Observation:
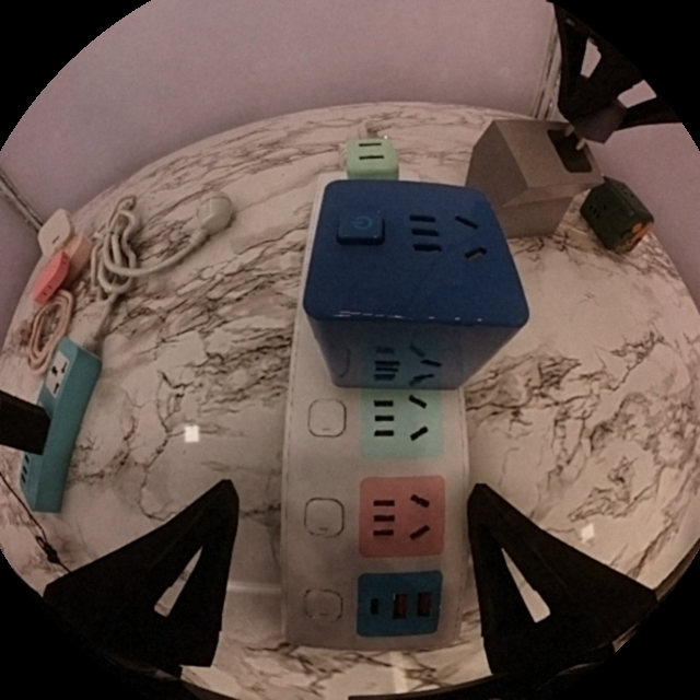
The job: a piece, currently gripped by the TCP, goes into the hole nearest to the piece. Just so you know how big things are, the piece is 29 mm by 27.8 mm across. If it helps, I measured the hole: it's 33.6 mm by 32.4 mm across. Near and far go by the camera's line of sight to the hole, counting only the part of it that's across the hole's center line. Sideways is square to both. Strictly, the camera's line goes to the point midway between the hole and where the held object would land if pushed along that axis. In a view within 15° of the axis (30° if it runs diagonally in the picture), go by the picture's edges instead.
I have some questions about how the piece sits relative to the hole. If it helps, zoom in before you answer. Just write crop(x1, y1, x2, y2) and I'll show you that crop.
crop(510, 90, 620, 200)
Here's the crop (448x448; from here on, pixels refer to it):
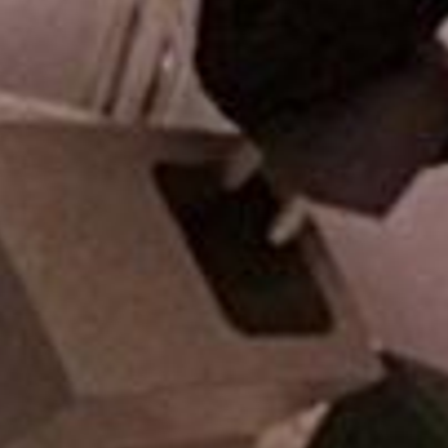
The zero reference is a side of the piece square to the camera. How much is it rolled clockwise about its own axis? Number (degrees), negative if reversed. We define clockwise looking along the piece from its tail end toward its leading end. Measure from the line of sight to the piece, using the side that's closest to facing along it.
30
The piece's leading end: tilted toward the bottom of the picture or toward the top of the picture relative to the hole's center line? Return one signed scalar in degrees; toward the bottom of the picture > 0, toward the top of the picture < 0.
14
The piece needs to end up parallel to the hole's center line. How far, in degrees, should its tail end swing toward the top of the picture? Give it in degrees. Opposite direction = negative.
-14
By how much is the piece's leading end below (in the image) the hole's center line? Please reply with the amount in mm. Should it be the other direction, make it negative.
-5
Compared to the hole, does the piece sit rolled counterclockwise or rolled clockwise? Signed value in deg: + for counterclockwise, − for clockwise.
-1
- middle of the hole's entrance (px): (248, 247)
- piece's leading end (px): (249, 212)
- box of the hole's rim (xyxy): [141, 160, 342, 338]
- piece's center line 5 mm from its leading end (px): (263, 193)
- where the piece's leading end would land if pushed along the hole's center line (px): (233, 224)
